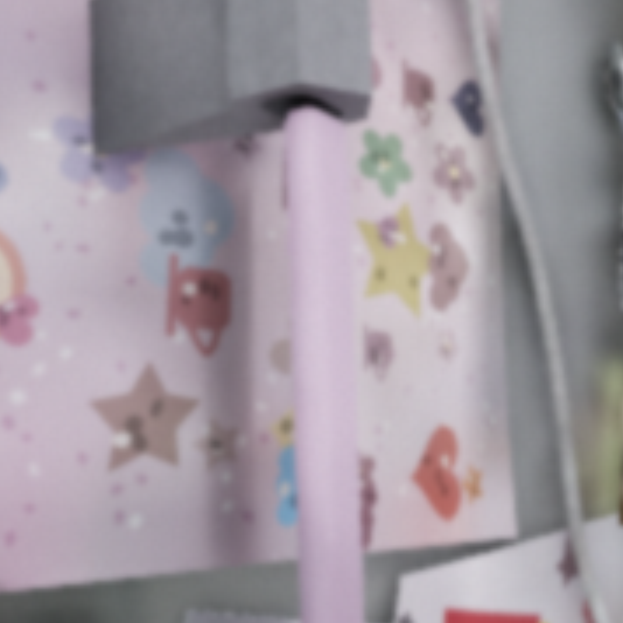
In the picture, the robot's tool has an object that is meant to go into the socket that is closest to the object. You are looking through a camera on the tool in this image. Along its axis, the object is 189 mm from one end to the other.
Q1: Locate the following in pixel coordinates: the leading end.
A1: [316, 113]

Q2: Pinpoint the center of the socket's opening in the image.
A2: [302, 110]

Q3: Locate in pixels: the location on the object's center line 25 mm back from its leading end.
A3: [319, 241]

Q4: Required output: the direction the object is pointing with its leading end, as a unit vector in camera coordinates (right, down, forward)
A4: [-0.03, -1.00, 0.03]

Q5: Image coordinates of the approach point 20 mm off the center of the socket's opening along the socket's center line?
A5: [306, 210]

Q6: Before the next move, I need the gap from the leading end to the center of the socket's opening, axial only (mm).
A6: 1.7

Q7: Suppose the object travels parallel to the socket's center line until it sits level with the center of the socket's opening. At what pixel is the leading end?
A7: [316, 105]

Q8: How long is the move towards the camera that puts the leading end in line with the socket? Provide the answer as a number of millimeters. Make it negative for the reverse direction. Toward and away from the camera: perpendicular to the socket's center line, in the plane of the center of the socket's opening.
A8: -2.9

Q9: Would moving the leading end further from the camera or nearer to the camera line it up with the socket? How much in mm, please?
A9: 2.9 mm further

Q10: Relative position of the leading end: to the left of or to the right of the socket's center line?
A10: right

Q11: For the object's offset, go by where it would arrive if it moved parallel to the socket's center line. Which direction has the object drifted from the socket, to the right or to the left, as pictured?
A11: It has drifted to the right.

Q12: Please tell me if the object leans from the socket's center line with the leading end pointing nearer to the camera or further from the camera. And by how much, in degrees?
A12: 0 degrees

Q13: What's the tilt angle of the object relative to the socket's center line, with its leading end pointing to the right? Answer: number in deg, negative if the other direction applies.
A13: 1
